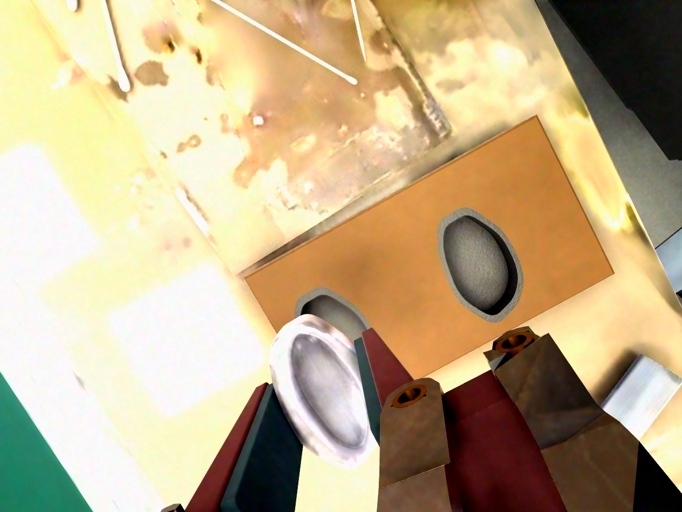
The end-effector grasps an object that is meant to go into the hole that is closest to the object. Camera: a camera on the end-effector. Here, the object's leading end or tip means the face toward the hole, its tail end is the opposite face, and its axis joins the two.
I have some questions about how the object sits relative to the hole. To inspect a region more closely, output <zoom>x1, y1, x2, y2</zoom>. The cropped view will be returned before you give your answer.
<zoom>180, 240, 440, 500</zoom>
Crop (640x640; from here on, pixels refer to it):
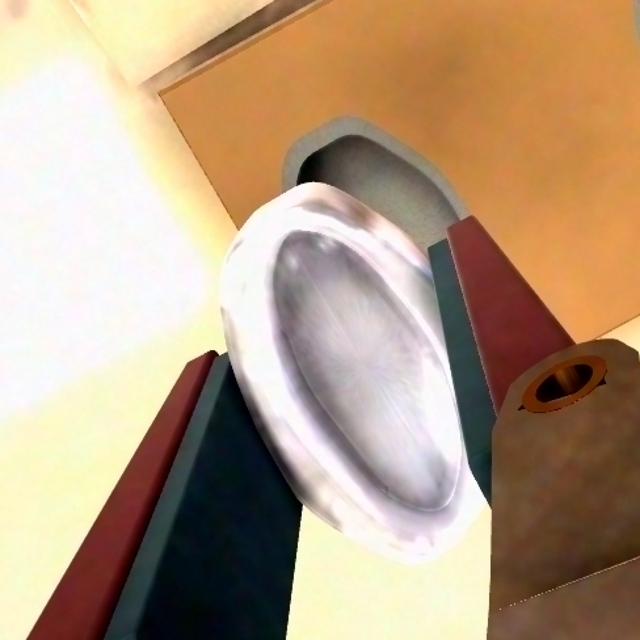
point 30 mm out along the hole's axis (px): [393, 308]
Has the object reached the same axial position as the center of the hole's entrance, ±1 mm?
no
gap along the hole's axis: 59.2 mm
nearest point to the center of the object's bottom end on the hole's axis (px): [397, 383]
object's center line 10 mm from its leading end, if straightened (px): [366, 374]
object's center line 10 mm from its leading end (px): [366, 372]
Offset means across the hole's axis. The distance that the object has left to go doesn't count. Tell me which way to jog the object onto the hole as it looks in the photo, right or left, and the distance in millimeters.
Right, 4.0 millimeters
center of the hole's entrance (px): [390, 253]
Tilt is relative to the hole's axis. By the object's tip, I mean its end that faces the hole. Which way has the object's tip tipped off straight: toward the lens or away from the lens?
Away from the lens, by 1.7°.
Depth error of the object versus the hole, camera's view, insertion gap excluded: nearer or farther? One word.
nearer
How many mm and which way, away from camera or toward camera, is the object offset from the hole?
5.6 mm toward the camera.
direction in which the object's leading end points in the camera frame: [-0.02, -0.06, 1.00]
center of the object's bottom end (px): [367, 344]
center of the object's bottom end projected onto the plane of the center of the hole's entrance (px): [369, 225]
